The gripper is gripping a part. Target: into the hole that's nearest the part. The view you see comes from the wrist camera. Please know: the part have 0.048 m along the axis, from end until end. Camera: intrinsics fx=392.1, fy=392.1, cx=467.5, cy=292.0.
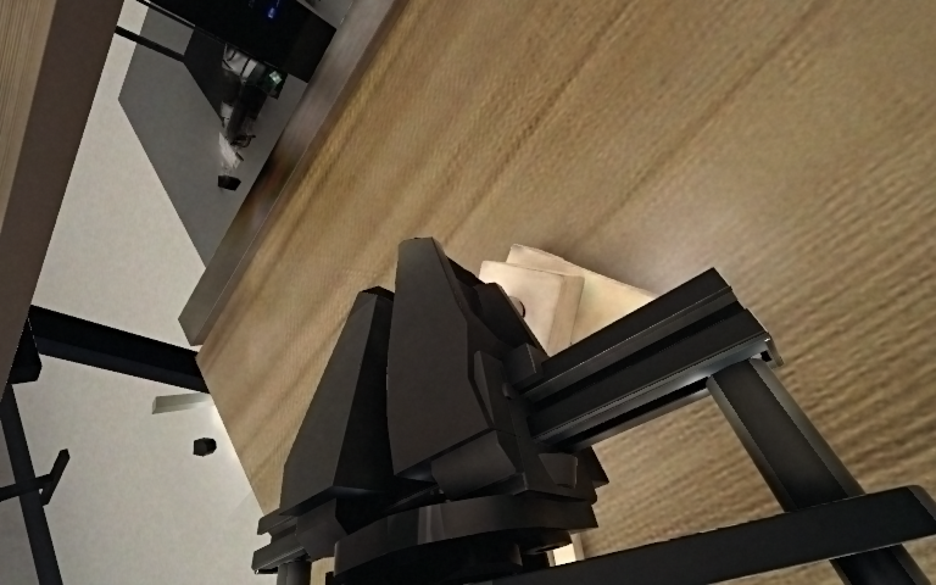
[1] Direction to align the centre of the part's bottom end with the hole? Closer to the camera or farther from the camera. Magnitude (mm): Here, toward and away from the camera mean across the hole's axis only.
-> 0.4 mm farther
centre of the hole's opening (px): (511, 311)
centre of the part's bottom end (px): (510, 311)
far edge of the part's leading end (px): (497, 313)
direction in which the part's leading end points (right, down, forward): [0.52, 0.05, 0.86]
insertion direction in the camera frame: [0.50, -0.02, 0.86]
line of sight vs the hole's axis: 24°
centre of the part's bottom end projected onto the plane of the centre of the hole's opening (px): (512, 310)
